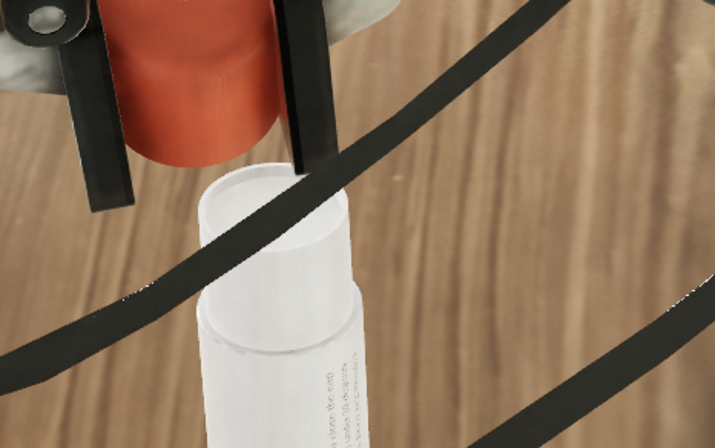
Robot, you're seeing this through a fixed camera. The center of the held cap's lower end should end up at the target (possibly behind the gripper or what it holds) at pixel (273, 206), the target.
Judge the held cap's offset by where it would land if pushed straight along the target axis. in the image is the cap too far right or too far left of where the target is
too far left

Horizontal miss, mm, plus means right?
-11 mm

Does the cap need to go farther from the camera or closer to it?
Farther from the camera, by 8 mm.

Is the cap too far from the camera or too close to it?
Too close to the camera, by 8 mm.

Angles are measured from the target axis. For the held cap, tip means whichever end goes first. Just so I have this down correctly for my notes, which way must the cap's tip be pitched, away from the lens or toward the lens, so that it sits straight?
Toward

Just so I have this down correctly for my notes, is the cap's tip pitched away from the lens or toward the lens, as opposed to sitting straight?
Away
